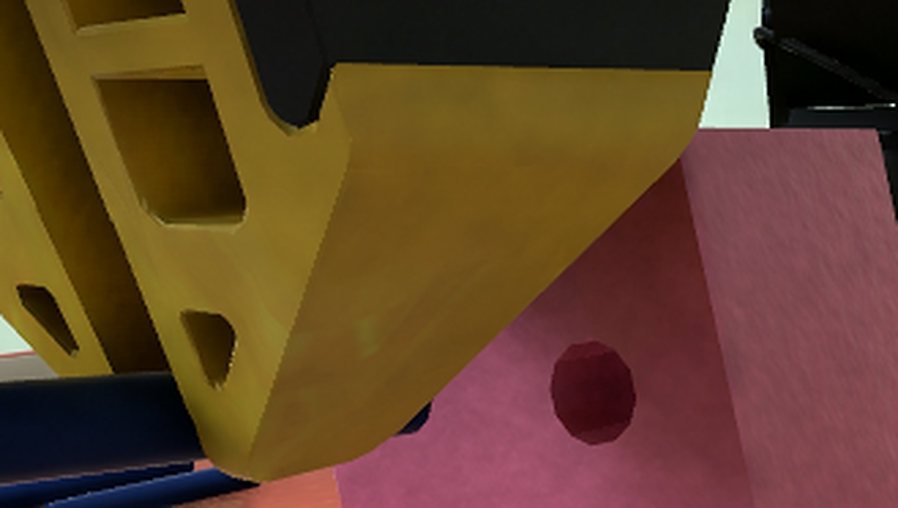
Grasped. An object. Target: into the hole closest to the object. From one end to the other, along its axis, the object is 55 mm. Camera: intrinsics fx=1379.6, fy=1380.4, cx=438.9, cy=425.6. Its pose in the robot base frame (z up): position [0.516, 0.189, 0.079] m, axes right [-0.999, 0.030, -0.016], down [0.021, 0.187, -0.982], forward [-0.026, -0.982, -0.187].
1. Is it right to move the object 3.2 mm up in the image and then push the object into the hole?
No. That move goes the wrong way. Tilt the object's rear end 4° down in the image, pivoting on its leading end. Shift the object 3.2 mm down in the image. Then guide it straight in.
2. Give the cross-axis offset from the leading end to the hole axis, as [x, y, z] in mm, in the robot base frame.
[-1.4, 1.3, -2.8]
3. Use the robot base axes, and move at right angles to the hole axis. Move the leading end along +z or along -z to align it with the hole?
-z
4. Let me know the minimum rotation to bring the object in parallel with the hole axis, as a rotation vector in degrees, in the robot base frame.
[-3, 3, 0]
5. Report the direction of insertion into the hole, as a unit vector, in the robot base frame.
[-0.70, -0.71, 0.00]
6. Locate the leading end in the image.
[407, 395]
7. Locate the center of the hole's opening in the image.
[591, 393]
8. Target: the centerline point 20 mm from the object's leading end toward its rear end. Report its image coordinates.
[225, 412]
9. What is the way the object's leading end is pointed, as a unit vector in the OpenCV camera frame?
[0.68, -0.08, 0.73]
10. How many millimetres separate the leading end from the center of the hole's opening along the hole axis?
24.2 mm
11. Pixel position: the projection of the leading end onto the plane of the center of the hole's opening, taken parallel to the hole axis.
[576, 363]
